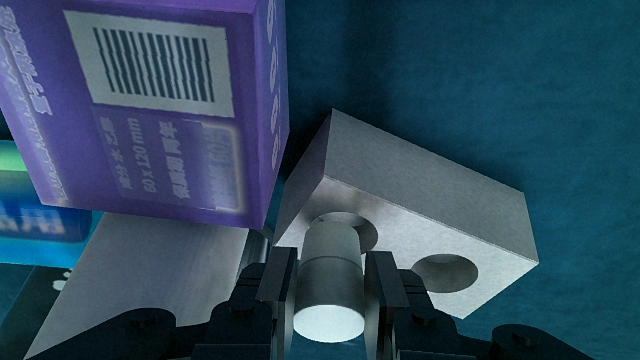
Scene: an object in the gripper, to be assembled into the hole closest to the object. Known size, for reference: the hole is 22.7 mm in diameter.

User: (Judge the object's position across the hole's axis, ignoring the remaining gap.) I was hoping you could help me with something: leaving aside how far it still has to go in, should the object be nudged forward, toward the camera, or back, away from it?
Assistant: back

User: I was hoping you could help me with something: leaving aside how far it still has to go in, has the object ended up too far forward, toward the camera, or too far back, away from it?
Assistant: forward

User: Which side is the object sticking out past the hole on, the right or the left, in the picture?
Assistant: left

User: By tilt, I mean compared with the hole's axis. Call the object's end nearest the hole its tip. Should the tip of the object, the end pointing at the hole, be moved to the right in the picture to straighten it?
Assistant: Yes
